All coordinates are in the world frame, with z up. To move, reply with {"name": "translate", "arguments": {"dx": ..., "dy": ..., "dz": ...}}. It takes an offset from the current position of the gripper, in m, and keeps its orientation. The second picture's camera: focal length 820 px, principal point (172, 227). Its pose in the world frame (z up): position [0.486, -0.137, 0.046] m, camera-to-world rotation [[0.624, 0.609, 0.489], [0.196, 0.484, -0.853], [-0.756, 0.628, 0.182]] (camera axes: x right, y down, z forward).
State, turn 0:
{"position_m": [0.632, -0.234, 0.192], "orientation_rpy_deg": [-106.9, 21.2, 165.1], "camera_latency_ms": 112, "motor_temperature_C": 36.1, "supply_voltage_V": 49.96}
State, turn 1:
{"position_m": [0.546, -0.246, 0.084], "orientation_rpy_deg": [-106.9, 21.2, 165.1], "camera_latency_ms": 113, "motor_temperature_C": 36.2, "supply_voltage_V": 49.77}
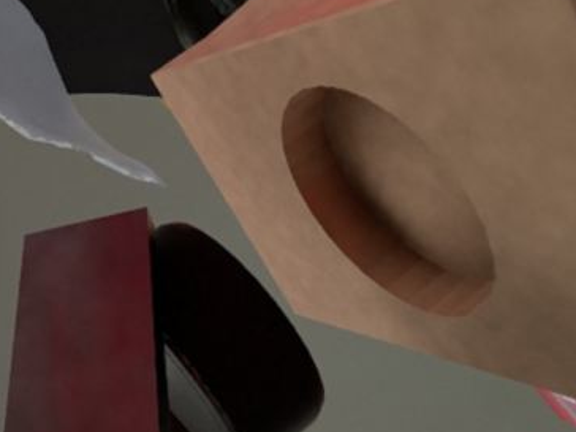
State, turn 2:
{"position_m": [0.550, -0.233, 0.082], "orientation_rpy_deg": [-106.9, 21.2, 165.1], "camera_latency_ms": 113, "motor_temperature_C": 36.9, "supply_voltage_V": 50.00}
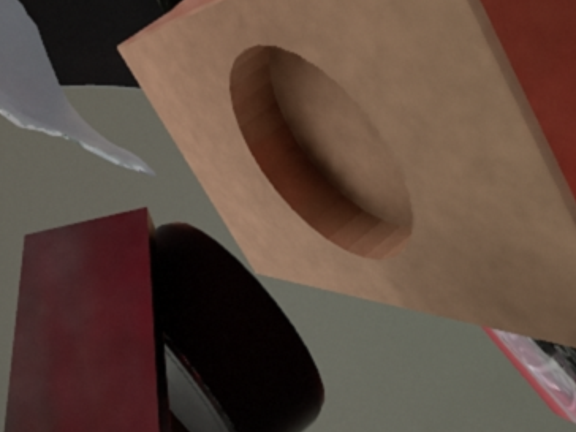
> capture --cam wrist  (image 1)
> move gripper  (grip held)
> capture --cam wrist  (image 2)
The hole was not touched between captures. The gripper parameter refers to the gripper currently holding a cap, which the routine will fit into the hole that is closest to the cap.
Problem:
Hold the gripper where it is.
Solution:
{"name": "translate", "arguments": {"dx": 0.000, "dy": 0.000, "dz": 0.000}}
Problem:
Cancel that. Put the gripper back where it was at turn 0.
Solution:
{"name": "translate", "arguments": {"dx": 0.082, "dy": -0.001, "dz": 0.110}}
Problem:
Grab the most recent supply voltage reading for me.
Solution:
50.00 V
